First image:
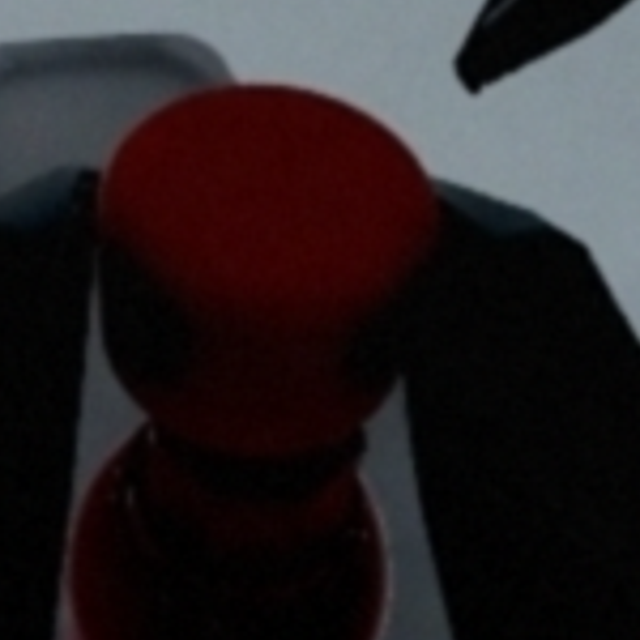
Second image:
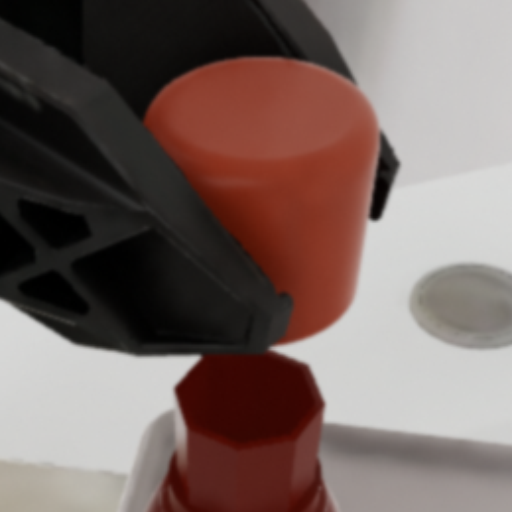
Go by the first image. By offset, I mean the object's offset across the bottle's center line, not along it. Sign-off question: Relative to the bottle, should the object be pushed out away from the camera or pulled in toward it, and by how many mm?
Out away from the camera, 2.1 mm
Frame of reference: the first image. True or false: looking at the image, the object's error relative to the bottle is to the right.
False
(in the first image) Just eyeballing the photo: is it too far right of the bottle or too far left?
It's too far left.
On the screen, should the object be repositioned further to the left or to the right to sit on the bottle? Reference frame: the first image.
It should be repositioned further to the right.
